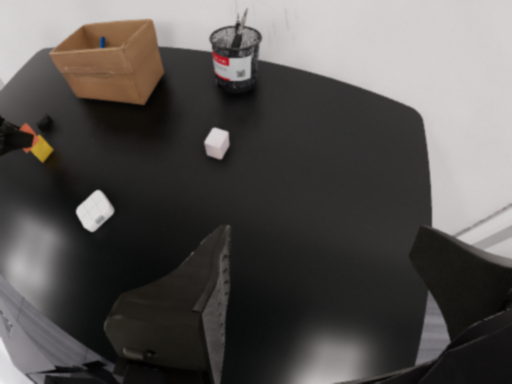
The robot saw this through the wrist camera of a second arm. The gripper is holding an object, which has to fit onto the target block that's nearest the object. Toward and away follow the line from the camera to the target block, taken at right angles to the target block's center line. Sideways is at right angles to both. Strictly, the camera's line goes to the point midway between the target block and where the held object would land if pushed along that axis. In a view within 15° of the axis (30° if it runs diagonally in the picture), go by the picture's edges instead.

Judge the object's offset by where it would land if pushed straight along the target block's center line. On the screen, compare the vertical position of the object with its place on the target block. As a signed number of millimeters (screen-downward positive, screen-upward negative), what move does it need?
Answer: -7.6 mm
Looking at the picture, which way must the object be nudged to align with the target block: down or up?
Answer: Up
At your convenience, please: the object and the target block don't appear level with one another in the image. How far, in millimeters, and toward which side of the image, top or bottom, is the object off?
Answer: Toward the bottom, 7.6 mm
